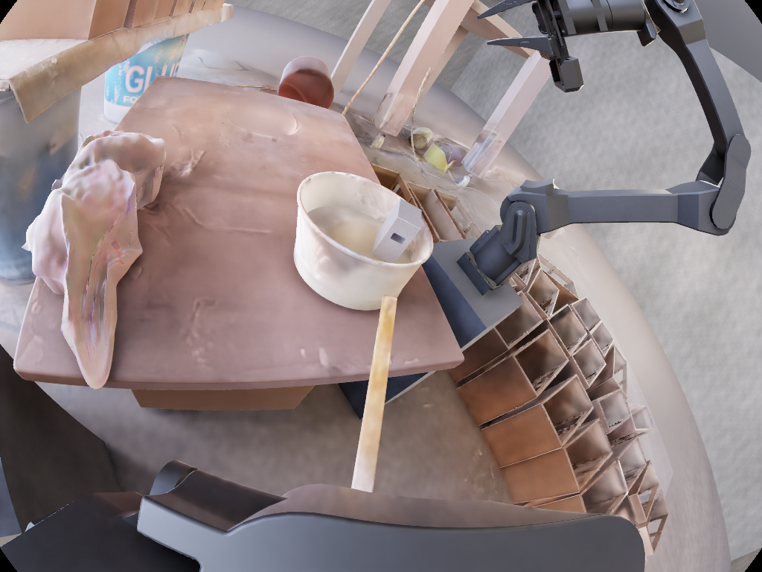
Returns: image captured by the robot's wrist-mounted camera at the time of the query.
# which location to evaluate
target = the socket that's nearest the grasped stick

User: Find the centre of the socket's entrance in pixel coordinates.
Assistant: (397, 238)
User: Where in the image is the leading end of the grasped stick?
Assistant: (389, 298)
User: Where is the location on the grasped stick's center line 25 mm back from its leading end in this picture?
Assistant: (386, 324)
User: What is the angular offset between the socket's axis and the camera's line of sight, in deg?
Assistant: 35
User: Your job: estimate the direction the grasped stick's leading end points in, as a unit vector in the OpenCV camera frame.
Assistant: [0.12, -0.67, 0.73]
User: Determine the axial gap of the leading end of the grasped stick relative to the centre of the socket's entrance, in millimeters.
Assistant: 74.9
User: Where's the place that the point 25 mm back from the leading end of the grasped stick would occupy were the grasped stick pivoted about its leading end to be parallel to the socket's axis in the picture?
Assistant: (386, 324)
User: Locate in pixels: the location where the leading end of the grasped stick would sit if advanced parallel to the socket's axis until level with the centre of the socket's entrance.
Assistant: (398, 238)
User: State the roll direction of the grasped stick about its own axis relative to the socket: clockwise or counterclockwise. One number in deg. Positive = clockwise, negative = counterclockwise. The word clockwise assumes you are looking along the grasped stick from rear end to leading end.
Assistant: -12
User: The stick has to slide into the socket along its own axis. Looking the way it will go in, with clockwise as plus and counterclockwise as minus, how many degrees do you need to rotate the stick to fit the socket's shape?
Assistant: +12°
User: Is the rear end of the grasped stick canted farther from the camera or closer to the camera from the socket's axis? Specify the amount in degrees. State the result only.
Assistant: 1° closer
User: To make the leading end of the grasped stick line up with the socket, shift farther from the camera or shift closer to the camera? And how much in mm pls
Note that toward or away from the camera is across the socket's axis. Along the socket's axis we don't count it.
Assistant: 0.0 mm
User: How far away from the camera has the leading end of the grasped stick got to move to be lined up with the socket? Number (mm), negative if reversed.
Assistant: 0.0
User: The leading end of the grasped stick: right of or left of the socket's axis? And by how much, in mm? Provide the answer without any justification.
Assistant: 0.4 mm right
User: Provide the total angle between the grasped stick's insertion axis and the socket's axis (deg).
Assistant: 1
